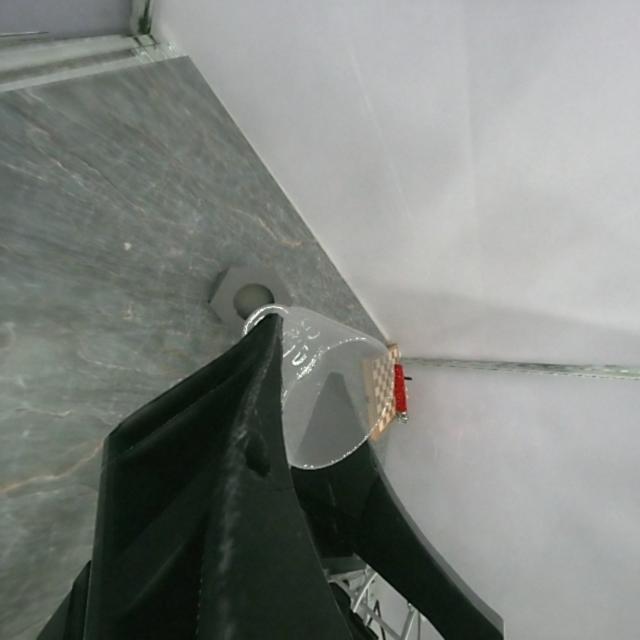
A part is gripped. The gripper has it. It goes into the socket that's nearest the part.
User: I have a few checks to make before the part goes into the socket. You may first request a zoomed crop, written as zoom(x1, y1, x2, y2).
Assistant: zoom(180, 230, 440, 490)
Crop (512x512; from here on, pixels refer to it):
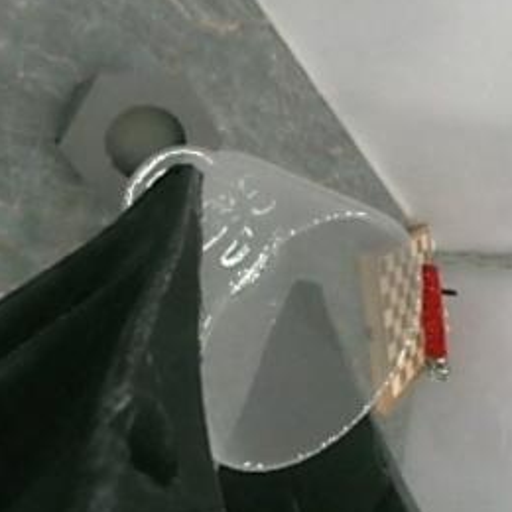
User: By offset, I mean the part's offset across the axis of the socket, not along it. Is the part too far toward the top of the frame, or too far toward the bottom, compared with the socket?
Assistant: Too far toward the bottom
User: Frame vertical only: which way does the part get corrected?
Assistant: Toward the top
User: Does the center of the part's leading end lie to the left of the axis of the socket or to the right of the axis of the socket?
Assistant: right
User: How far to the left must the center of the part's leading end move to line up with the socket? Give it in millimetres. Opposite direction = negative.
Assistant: 3.7
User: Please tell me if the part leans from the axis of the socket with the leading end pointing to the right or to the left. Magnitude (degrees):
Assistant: 6° left
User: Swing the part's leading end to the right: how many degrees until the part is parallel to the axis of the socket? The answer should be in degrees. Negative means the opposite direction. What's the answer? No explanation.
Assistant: 6
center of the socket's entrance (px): (147, 144)
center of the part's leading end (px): (183, 201)
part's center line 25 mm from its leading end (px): (200, 218)
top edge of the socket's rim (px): (143, 104)
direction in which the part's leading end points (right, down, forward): [-0.50, -0.24, 0.83]
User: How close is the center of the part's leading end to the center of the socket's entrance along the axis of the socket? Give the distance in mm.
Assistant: Unclear when looking along the axis: about 96 to 127 mm. A look from the side would settle it.
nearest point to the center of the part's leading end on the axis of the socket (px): (175, 192)
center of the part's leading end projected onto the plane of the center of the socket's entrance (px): (153, 150)
